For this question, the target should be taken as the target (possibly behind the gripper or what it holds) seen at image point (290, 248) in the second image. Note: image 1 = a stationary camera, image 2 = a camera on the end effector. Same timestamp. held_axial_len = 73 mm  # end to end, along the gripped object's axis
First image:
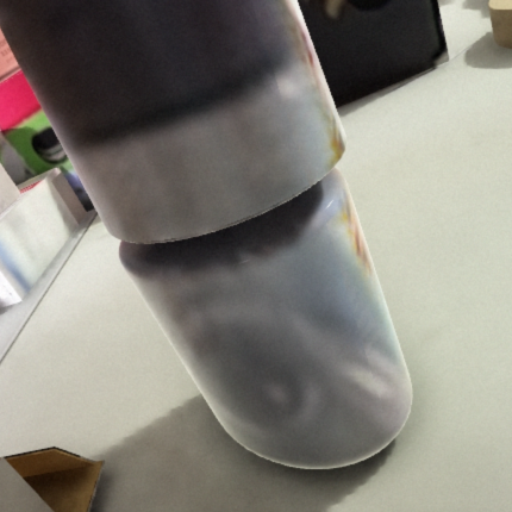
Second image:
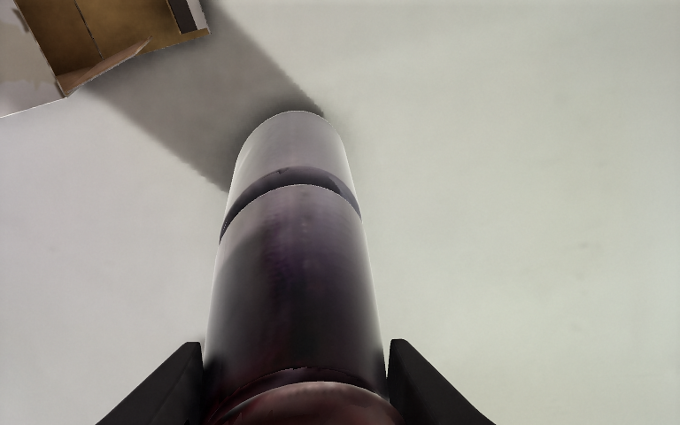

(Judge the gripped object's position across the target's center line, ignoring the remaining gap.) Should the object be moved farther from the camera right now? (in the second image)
No
